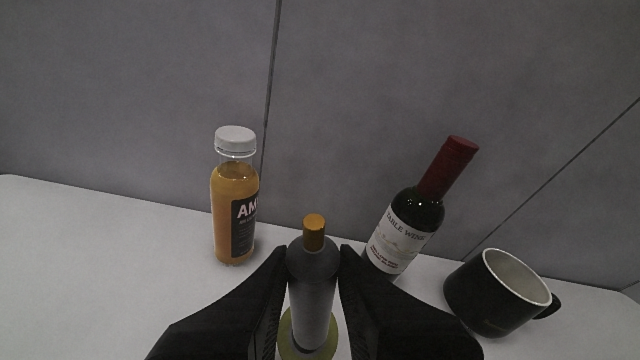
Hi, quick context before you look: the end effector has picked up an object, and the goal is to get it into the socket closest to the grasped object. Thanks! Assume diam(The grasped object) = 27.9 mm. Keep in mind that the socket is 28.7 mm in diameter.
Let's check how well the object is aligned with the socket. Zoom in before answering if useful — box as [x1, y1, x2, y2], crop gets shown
[250, 230, 380, 360]
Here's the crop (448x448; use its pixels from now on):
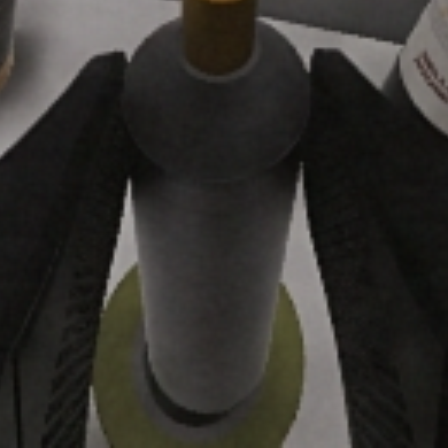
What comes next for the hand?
Swing the object's back end 11 degrees toward the bottom of the picture, pivoting on its leading end. Shift the object 2 mm to the left. Then slide it straight in.
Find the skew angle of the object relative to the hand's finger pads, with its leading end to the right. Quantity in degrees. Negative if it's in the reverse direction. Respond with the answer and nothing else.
0
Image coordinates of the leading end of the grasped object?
[208, 338]
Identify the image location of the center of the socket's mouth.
[199, 353]
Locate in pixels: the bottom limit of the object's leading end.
[206, 415]
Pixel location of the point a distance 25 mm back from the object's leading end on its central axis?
[210, 293]
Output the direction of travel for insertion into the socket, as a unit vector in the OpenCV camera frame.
[-0.05, 0.67, 0.74]
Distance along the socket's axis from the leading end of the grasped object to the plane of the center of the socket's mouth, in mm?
Hard to tell from nearly end-on: probably 7 to 31 mm. A look from the side would settle it.
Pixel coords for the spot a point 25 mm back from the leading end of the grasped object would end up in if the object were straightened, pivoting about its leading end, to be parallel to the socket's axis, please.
[210, 322]
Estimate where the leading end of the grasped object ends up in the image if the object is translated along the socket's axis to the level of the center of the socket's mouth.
[207, 352]
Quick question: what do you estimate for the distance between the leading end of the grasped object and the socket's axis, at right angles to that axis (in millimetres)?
2
